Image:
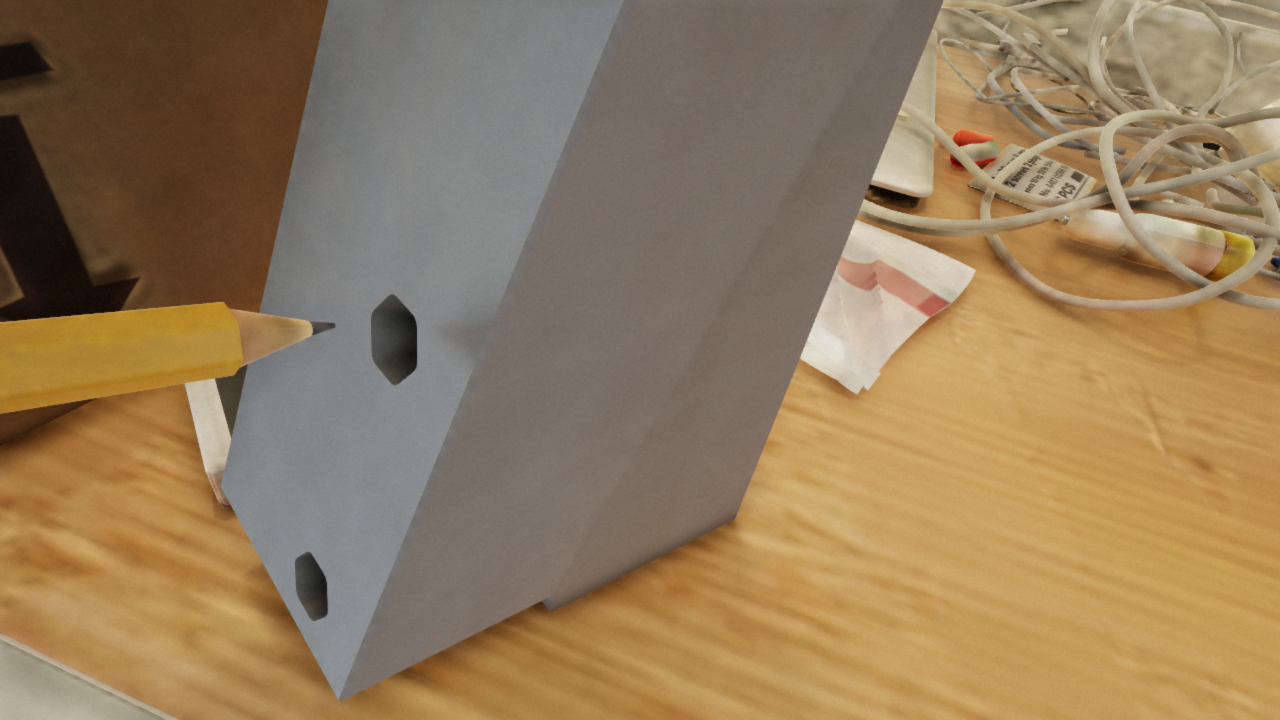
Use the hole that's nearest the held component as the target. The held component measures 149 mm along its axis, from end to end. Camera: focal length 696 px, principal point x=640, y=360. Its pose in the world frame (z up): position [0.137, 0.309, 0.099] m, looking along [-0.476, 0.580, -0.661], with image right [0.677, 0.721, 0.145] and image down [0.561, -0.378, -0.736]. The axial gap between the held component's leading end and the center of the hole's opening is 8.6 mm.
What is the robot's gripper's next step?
Swing the held component's back end 3° up in the image and 3° toward the camera, pivoting on its leading end. Shift the held component 2.4 mm down in the image and 1.7 mm away from the camera. Then push it straight in.
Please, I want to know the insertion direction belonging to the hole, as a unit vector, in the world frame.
[0.00, 0.94, -0.34]
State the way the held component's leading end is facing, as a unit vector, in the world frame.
[0.00, 0.96, -0.27]
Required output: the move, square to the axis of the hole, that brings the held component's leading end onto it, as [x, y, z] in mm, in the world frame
[0.0, -1.0, -2.8]
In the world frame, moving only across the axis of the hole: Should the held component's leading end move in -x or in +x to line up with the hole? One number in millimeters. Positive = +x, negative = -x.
0.0
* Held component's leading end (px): x=335, y=325
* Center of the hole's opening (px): x=393, y=340
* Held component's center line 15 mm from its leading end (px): x=194, y=342
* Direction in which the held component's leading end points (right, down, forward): [0.66, -0.16, 0.74]
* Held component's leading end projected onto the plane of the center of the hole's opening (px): x=398, y=321
